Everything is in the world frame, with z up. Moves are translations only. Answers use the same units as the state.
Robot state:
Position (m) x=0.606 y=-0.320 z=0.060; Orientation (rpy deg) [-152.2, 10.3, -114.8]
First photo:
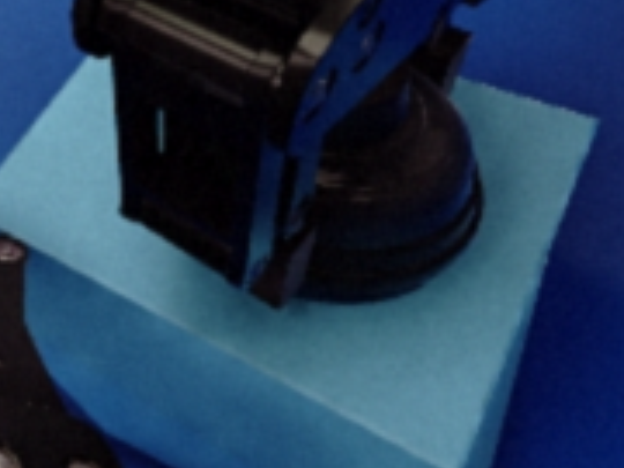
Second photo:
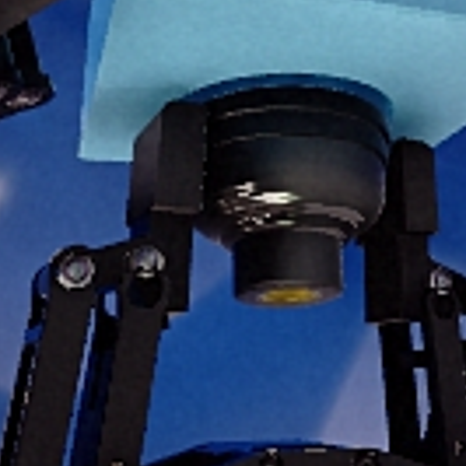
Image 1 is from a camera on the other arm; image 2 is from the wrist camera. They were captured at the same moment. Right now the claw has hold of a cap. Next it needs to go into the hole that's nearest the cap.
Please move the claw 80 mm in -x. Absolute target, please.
x=0.526 y=-0.320 z=0.060
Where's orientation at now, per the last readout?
[-152.2, 10.3, -114.8]
